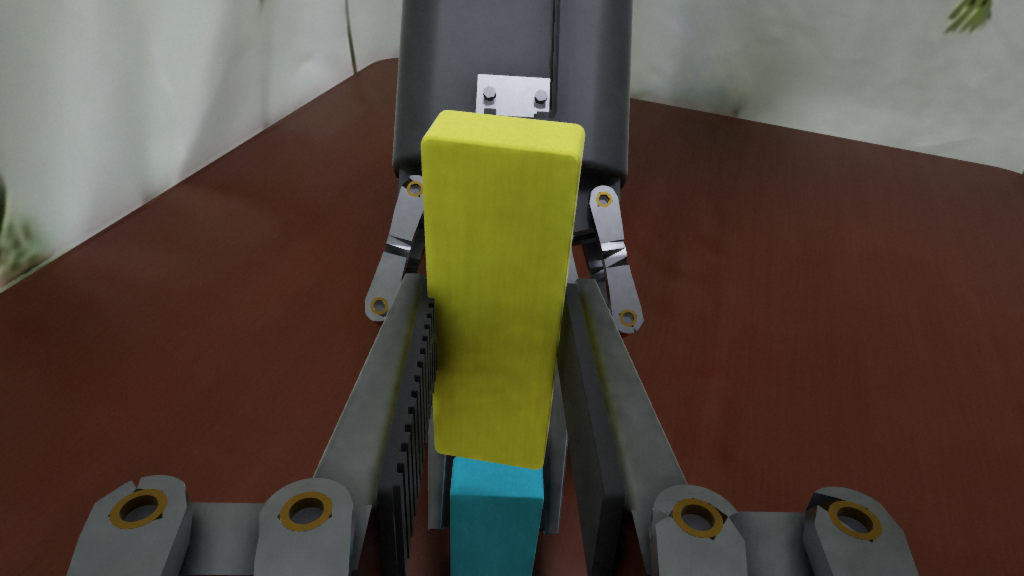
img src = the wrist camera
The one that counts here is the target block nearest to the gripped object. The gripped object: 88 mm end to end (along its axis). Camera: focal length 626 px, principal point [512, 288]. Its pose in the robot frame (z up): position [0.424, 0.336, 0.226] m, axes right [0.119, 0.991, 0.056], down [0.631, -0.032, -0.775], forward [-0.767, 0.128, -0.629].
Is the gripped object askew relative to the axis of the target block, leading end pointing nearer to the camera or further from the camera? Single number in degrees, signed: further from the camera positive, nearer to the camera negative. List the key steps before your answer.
If it were straight, the gripped object would be seen about 37° from end-on
It's seen about 39° from end-on
Its top leans 39 - 37 = 2° further from the camera, so its leading end points nearer to the camera
Answer: -2
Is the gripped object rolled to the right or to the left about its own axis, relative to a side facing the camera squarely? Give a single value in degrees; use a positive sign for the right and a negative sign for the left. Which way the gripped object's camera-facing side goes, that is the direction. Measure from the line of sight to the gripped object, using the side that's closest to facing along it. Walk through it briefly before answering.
Across its leading end, its midline runs from [440, 434] to [545, 451]
Square to the camera, that would run from [439, 440] to [545, 444]
So it's rolled about 9° to the left
Answer: -9
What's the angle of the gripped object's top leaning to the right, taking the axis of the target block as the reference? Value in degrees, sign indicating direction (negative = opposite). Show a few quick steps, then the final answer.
Leading end at [492, 442]
50 mm back along its center line: [498, 295]
If it were straight, that would be at [501, 299]
The difference has a component of 2.6 px to the left
At about 4.6 px/mm, that's 2.6 / 4.6 = 0.6 mm
Its top leans asin(0.6 / 50) = 1° that way, so its leading end points to the right
Answer: -1
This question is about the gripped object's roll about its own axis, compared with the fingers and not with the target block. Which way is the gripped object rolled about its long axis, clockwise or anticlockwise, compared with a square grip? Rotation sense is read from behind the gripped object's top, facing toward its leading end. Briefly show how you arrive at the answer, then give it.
Across its leading end, its midline runs from [440, 434] to [545, 451]
Square in the fingers, that would run from [439, 441] to [545, 443]
So it's rolled about 10° clockwise
Answer: clockwise
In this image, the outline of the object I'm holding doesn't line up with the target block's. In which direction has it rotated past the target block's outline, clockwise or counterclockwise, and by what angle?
Clockwise, 10°.
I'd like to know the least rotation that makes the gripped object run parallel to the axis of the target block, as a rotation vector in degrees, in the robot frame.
[0, 2, 0]
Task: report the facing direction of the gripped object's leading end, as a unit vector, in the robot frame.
[0.03, 0.01, -1.00]
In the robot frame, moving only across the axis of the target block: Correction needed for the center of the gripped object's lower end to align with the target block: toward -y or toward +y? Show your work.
Move to the right ≈ 2.0 mm, along [0.15, 0.99, 0.00]
Move further from the camera ≈ 9.6 mm, along [-0.99, 0.15, 0.00]
y: 2.0 × 0.99 + 9.6 × 0.15 = 3.4 mm
Answer: +y
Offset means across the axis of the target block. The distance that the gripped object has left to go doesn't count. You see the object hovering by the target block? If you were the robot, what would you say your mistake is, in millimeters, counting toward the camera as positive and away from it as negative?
+9.6 mm
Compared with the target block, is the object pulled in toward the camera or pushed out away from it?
Pulled in
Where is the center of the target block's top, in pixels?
[497, 475]
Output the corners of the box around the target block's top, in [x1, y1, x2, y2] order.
[450, 454, 543, 498]
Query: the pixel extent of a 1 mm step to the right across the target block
3.2
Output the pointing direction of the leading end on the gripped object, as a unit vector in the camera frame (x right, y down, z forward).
[-0.05, 0.79, 0.61]
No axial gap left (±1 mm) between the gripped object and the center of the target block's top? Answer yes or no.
no
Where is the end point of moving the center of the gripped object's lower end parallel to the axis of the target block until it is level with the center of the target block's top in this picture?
[489, 503]
